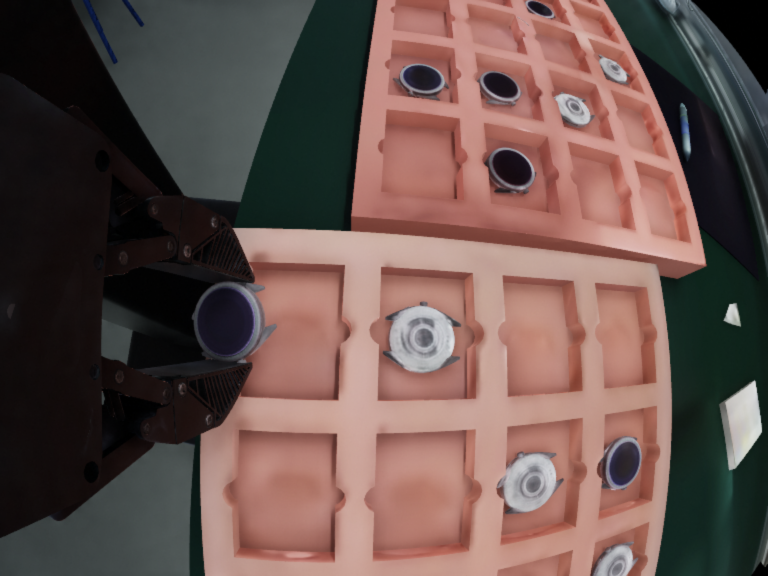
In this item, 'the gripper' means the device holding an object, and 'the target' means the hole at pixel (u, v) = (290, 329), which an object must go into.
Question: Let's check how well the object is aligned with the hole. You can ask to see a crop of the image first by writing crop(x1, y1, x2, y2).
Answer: crop(50, 210, 380, 540)
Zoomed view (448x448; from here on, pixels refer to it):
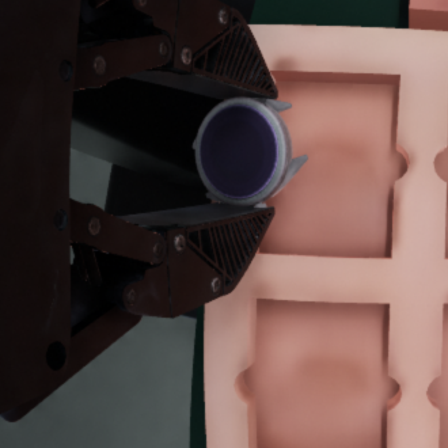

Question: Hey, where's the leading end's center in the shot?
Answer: (249, 152)

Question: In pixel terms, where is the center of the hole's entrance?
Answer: (326, 162)

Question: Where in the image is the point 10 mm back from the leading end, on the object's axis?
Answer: (237, 151)

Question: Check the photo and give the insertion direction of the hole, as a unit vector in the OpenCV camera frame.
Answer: [-0.14, 0.26, 0.96]

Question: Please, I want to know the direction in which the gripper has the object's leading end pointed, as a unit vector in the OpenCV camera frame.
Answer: [0.11, 0.11, 0.99]

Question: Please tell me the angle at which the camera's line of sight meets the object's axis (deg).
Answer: 29 degrees

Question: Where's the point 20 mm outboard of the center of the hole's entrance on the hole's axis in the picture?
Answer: (320, 154)

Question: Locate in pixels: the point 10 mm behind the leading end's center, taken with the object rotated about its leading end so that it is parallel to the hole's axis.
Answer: (243, 147)

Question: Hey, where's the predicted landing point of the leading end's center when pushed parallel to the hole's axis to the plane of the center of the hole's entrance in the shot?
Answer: (258, 158)

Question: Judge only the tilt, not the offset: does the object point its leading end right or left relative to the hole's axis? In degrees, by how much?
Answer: Right, 14 degrees

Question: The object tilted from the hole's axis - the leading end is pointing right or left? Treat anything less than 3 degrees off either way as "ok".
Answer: Right

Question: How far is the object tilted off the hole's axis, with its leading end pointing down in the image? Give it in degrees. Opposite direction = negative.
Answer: -9

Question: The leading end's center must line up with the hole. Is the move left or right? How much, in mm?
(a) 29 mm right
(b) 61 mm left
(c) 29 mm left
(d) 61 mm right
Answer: a

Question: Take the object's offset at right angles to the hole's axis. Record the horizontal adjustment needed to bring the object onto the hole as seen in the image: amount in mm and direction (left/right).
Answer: 29 mm right
